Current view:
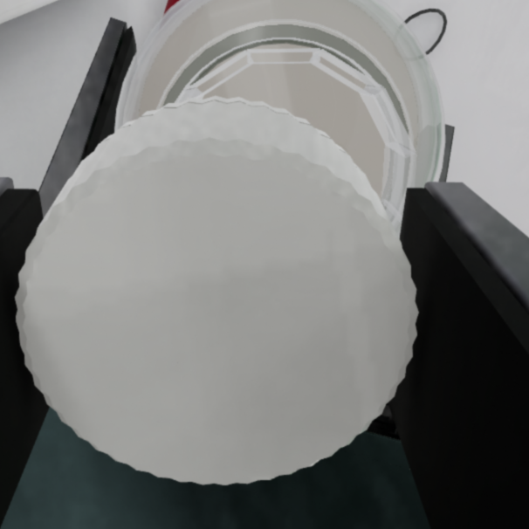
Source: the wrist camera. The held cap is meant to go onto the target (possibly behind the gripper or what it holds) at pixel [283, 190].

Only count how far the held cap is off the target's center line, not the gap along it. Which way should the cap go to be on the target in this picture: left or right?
right

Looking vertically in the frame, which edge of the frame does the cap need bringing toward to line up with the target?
The top edge

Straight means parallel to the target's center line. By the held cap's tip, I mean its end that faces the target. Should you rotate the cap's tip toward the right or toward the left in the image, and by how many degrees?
Toward the right, 3°

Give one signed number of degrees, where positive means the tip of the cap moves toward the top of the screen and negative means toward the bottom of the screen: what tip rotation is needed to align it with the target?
-9

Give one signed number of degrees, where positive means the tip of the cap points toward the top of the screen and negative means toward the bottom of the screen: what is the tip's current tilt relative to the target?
9
